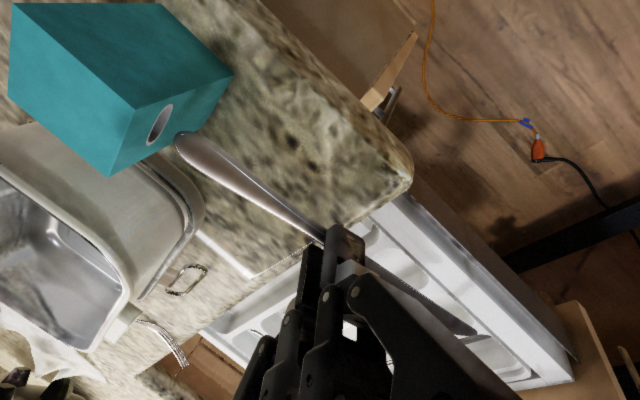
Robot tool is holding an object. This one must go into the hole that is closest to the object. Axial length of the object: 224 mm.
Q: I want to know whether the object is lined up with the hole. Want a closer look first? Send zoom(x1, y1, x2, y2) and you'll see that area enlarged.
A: zoom(120, 40, 350, 270)
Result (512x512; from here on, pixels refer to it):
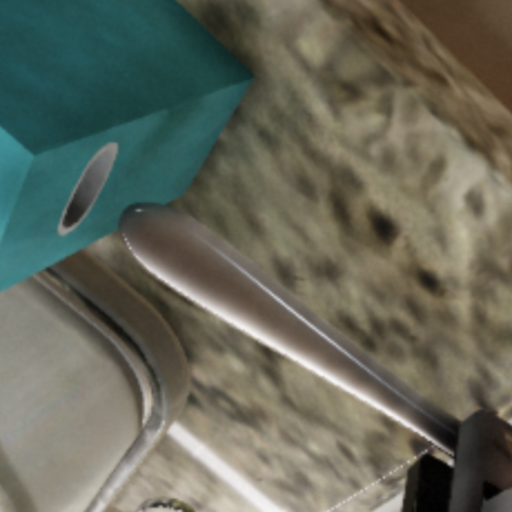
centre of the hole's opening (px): (87, 190)
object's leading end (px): (121, 212)
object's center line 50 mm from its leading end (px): (323, 350)
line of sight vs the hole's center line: 71°
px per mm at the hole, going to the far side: 2.0
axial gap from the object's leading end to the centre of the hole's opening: 4.8 mm
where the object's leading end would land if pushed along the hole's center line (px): (102, 195)
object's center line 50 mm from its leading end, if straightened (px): (308, 376)
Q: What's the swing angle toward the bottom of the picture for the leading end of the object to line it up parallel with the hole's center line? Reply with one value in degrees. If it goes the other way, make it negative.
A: -8
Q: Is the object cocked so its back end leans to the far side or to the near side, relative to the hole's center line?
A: far side
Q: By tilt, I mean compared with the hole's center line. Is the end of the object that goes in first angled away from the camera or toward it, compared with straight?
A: toward
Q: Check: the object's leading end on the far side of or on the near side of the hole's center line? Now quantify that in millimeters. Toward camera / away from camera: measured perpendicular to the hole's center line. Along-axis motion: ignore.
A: far side, 7.7 mm
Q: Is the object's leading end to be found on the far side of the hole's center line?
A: yes
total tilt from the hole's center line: 12°
